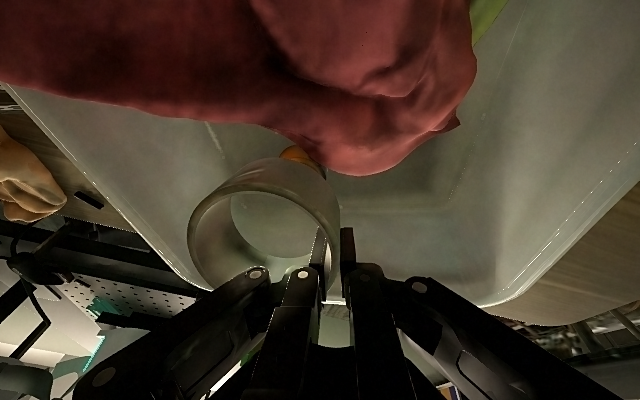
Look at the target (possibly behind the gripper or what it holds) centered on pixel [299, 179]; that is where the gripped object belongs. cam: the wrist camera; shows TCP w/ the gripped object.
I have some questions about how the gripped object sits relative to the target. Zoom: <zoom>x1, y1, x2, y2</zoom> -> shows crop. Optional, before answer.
<zoom>150, 70, 370, 290</zoom>
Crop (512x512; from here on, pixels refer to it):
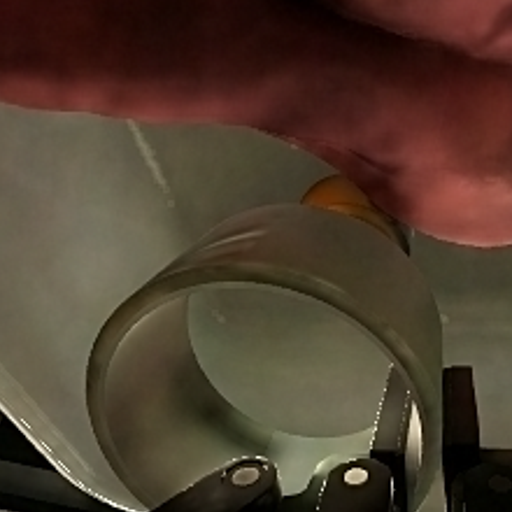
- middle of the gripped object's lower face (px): (306, 340)
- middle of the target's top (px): (347, 255)
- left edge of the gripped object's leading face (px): (168, 297)
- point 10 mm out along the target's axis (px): (342, 271)
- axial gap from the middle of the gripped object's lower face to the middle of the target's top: 47 mm
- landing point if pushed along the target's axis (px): (333, 251)

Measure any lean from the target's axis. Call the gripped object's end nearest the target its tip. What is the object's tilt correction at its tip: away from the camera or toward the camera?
The tip needs 15° toward the camera.

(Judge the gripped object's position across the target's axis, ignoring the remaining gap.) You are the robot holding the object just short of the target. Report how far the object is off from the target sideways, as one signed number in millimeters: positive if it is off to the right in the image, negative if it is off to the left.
-5 mm

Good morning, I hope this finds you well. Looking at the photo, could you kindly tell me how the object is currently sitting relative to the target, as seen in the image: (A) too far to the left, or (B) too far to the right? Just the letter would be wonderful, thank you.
A
